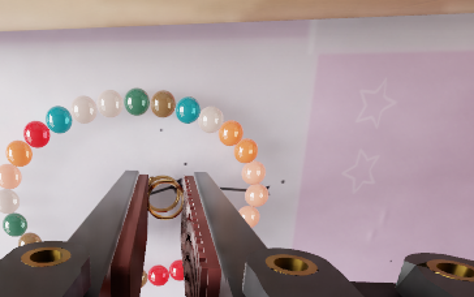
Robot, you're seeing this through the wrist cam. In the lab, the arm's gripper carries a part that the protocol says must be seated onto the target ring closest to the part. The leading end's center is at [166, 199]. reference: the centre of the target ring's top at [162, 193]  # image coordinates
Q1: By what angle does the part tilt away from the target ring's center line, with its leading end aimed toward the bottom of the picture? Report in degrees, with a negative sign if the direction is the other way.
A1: 11

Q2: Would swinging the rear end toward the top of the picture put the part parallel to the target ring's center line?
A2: no

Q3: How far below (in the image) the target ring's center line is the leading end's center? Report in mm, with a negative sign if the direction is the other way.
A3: 0.0

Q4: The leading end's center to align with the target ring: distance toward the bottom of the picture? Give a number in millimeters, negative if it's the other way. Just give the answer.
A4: 0.0

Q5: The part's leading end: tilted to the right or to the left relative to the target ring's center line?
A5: right

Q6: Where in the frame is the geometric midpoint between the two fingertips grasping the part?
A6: [164, 209]

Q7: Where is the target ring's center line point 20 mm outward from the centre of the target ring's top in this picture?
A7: [174, 211]

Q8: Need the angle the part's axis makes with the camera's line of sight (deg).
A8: 3 deg

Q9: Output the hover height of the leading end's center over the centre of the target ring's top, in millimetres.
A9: 6.8 mm

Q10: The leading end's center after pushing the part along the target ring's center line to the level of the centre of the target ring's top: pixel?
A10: [162, 194]

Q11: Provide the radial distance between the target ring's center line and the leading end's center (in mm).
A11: 0.2 mm
